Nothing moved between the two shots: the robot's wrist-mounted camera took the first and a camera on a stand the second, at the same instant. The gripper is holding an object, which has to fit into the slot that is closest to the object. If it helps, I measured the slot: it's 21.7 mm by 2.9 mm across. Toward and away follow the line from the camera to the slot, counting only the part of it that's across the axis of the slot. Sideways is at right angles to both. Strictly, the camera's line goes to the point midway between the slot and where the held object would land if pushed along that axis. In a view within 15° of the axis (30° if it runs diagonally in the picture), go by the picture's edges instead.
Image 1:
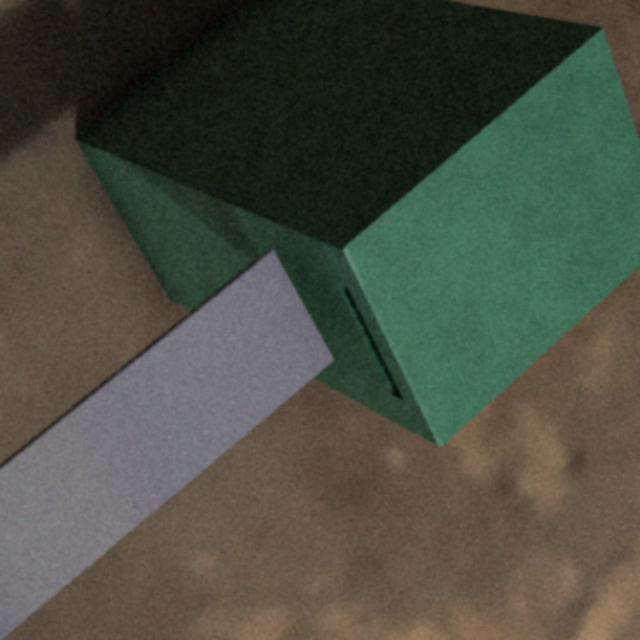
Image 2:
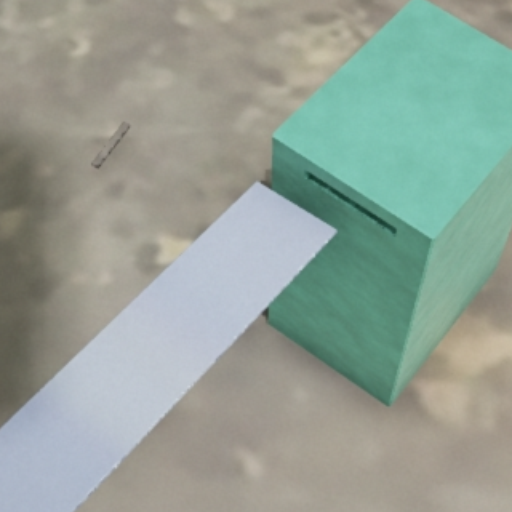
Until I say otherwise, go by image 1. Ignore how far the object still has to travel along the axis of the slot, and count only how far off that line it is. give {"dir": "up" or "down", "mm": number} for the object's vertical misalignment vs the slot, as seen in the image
{"dir": "up", "mm": 10.0}
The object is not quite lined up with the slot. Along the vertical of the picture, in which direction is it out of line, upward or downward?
Upward
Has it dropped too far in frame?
No
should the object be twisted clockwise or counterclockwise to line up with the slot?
clockwise
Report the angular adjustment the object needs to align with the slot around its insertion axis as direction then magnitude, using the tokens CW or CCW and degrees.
CW 5
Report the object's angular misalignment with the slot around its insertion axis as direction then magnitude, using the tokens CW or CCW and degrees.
CCW 5
